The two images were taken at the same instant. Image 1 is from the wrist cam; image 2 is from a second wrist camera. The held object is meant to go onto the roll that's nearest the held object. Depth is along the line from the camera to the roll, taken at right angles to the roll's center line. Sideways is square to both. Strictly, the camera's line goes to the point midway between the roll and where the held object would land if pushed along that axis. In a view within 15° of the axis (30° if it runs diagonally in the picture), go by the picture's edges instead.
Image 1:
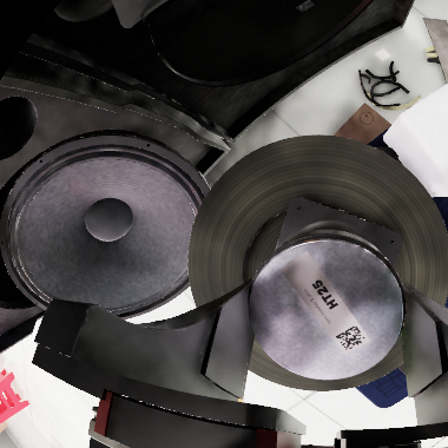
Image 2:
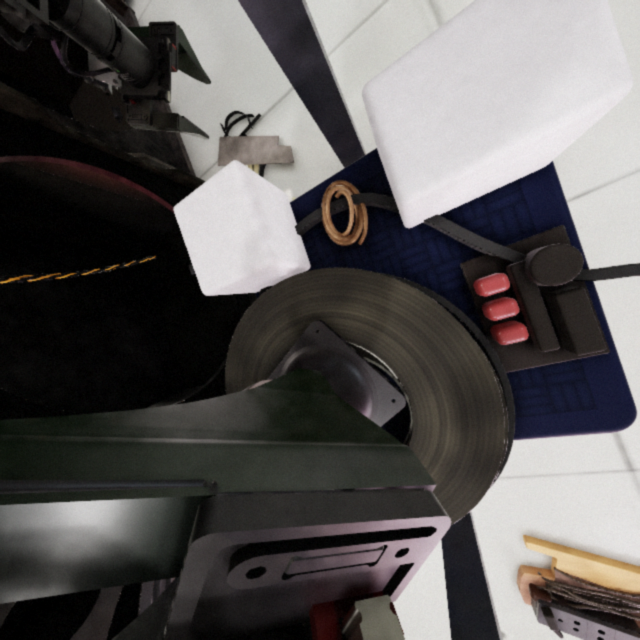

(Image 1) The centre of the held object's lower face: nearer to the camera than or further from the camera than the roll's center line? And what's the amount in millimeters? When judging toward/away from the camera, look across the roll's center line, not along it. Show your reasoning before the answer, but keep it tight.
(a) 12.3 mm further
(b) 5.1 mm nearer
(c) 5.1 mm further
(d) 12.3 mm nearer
Image 1: leading end at (330, 269), roll at (315, 281)
Image 2: leading end at (326, 393), roll at (333, 410)
Let g be the gap along the axis, d the offset away from image 1's camera, and s the offset to the right in image 1
s ≈ 10.3 mm
In image 1 it looks -12.1 mm out along the axis: 0.31 g + 0.95 d - 0.08 s = -12.1
In image 2 it looks -7.7 mm out along the axis: 0.58 g + 0.01 d - 0.81 s = -7.7
Solving: g = 1.3 mm, d = -12.3 mm
Answer: d

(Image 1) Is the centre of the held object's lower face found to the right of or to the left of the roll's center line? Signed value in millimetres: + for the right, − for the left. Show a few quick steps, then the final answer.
Leading end at (330, 269), roll at (315, 281)
Gap along the axis ≈ 1.3 mm
Pushed straight on, it lands at (330, 268)
Its miss has a component of 12.8 px to the right
Scale that way ≈ 1.25 px/mm
Offset = 12.8 / 1.25 = 10.2 mm
Answer: 10.2

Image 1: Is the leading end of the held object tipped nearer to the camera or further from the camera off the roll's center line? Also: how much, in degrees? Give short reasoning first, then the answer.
Leading end at (330, 269)
50 mm back along its center line: (328, 291)
If it were straight, that would be at (328, 289)
The difference has a component of 1.8 px further from the camera
At about 1.55 px/mm, that's 1.8 / 1.55 = 1.2 mm
Its rear end leans asin(1.2 / 50) = 1° that way, so its leading end points nearer to the camera
Answer: 1 degree nearer
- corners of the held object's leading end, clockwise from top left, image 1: (293, 194), (404, 235), (362, 333), (261, 300)
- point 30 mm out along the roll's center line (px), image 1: (312, 293)
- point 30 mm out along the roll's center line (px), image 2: (319, 432)
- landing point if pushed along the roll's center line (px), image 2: (326, 392)

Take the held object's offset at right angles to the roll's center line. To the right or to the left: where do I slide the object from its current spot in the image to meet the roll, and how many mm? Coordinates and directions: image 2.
To the right, 12.7 mm

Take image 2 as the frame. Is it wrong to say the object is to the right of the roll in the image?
Yes
